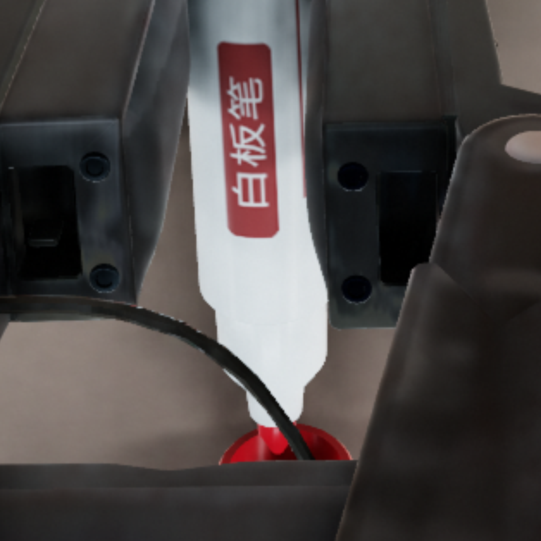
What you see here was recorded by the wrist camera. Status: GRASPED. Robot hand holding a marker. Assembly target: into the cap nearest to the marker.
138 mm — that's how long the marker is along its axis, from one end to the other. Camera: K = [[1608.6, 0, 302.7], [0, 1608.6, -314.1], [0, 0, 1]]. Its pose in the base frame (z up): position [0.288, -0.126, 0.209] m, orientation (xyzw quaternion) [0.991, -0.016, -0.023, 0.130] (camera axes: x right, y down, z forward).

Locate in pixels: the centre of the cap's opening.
[285, 468]
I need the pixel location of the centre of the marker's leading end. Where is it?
[277, 449]
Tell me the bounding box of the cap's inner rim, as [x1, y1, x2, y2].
[228, 429, 341, 511]
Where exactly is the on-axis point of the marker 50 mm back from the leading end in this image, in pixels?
[260, 86]
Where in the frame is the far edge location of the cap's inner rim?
[283, 429]
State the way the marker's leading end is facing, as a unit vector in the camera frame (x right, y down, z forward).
[0.04, 0.96, 0.28]
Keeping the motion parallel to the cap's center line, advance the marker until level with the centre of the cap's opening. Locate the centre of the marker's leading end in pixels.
[278, 458]
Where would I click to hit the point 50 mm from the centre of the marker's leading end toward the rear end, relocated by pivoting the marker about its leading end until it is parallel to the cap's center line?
[264, 79]
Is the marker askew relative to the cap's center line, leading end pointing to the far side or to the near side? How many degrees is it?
Far side, 2°
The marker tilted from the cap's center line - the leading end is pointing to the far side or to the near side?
Far side
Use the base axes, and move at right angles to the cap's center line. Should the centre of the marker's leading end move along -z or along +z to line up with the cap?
+z
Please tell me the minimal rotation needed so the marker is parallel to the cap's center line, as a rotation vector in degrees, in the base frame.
[-2, 0, 0]
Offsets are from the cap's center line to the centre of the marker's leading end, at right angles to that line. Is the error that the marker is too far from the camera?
Yes
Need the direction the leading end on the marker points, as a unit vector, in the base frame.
[0.00, -1.00, -0.03]
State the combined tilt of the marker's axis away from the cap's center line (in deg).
2°
